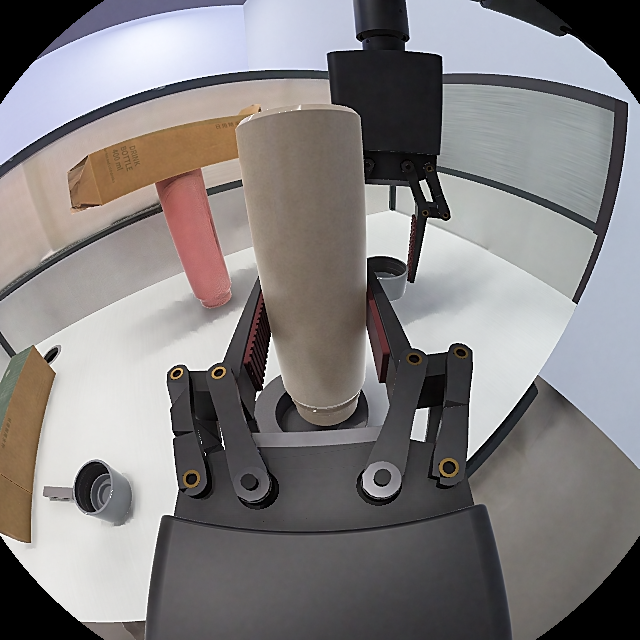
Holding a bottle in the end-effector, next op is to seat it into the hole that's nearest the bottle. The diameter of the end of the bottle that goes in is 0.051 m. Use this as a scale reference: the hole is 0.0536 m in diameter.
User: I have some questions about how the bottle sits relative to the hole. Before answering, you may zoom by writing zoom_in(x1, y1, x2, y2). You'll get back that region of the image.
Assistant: zoom_in(100, 170, 460, 530)
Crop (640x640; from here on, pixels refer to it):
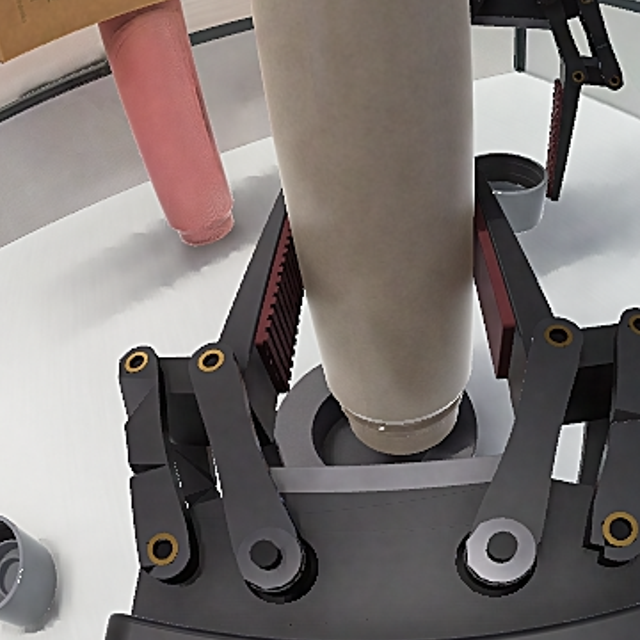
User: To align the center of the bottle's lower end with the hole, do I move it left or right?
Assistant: left
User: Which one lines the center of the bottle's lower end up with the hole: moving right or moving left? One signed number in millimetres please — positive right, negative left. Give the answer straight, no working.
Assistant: -14.0
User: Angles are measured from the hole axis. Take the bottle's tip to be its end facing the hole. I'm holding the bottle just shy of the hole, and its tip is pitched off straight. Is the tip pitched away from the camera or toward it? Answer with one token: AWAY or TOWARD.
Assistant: TOWARD
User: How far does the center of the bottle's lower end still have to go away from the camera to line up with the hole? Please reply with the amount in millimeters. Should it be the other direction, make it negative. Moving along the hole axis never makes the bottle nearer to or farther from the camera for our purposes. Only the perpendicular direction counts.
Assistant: -3.4
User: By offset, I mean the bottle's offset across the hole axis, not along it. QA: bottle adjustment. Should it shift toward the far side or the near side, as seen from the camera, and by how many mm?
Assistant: Near side, 3.4 mm
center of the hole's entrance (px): (372, 426)
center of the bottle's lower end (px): (403, 410)
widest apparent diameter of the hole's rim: 124 px
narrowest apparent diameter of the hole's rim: 104 px
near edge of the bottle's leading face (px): (411, 454)
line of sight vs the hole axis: 31°
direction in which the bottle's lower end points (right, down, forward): [0.08, 0.83, 0.54]
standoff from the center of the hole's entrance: 4.1 mm
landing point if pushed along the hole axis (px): (403, 415)
